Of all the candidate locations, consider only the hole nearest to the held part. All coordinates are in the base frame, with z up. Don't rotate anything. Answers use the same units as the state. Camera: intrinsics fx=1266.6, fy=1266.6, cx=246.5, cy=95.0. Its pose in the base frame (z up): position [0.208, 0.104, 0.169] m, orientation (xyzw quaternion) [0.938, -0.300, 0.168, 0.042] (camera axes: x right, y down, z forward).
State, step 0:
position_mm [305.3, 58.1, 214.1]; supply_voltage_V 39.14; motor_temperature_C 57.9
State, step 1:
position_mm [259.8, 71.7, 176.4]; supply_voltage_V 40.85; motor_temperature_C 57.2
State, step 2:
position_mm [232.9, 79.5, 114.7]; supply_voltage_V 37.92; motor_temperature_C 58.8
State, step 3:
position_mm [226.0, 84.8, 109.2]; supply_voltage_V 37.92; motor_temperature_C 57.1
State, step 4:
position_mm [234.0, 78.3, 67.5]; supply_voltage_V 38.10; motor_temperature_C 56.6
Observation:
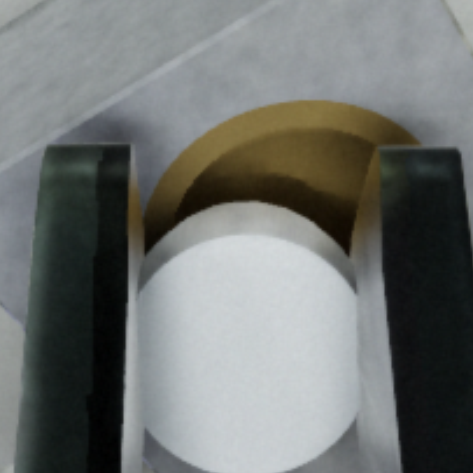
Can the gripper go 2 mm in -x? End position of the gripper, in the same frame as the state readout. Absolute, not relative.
[232.0, 78.3, 67.5]

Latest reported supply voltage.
38.10 V

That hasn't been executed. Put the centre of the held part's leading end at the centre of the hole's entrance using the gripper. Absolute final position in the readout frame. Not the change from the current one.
[242.4, 80.0, 65.8]
